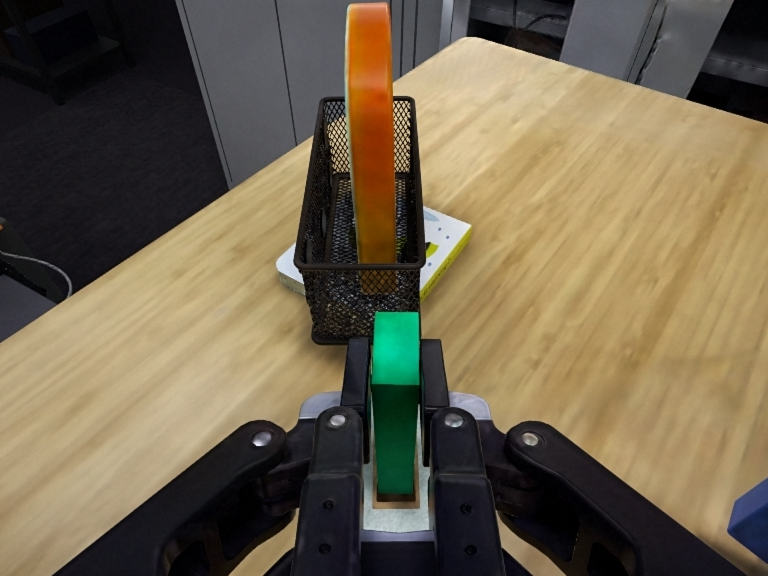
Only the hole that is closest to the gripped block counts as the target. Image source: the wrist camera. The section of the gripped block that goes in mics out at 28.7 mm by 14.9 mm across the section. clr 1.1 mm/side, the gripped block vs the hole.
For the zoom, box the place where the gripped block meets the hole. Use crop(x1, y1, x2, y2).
crop(280, 320, 510, 550)
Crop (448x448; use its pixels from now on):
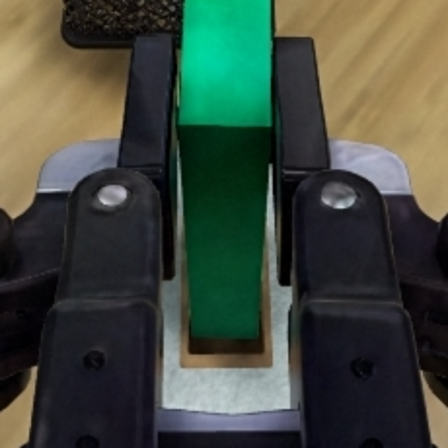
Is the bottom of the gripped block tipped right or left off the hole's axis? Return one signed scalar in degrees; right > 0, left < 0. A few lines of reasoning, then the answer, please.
Bottom at (225, 276)
50 mm back along its center line: (226, 168)
If it were straight, that would be at (226, 173)
The difference has a component of 0.6 px left
At about 5.17 px/mm, that's 0.6 / 5.17 = 0.1 mm
Its top leans asin(0.1 / 50) = 0° that way
=> 0
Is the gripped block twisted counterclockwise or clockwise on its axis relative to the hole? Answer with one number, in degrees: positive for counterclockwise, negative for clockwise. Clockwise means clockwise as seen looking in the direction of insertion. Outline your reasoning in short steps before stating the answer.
Across its bottom, its midline runs from (193, 275) to (257, 277)
Matched to the hole, that would run from (193, 276) to (257, 276)
So it's rolled about 2° clockwise
=> -2
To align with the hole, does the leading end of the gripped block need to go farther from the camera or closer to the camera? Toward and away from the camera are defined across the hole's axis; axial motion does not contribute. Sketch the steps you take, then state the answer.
Bottom at (225, 276), hole at (225, 285)
Gap along the axis ≈ 0.9 mm
Pushed straight in, it lands at (225, 277)
Its miss has a component of 7.2 px farther from the camera
Scale that way ≈ 4.25 px/mm
Offset = 7.2 / 4.25 = 1.7 mm
=> closer
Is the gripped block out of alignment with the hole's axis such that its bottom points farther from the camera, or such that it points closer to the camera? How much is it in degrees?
closer, 1°
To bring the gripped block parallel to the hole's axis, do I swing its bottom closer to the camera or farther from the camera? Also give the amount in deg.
farther, 1°
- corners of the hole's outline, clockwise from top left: (188, 222), (259, 221), (265, 354), (187, 354)
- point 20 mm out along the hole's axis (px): (225, 248)
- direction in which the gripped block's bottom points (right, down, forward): [0.01, 0.67, 0.74]
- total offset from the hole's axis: 1.7 mm
